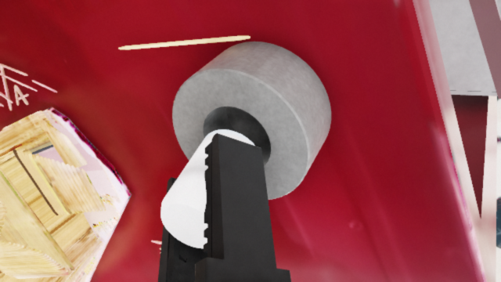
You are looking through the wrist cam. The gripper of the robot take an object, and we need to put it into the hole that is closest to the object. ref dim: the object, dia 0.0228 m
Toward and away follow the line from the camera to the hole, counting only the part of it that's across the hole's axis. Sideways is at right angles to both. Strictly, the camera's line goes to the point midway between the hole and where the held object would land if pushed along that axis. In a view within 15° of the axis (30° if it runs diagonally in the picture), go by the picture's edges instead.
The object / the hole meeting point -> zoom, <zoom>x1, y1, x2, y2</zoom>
<zoom>120, 60, 300, 240</zoom>
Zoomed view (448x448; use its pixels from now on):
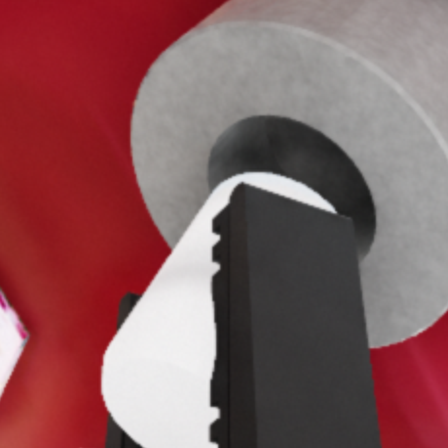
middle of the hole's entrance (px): (289, 201)
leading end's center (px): (278, 239)
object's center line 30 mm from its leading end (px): (181, 401)
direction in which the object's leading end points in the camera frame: [0.35, -0.60, 0.72]
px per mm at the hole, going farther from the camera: 5.3
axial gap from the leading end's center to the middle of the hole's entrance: 1.6 mm
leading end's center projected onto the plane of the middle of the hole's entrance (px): (284, 233)
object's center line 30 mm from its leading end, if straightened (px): (159, 383)
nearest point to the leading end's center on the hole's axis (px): (283, 207)

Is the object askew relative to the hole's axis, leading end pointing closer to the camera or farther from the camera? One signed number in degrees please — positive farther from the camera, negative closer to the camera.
-1

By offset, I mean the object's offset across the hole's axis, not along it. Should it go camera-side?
Yes.

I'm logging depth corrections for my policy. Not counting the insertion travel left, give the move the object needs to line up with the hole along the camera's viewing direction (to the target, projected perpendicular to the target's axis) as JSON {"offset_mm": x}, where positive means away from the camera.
{"offset_mm": -5.4}

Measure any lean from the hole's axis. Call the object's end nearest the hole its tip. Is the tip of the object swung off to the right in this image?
No.

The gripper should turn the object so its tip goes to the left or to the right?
So the tip goes to the right.
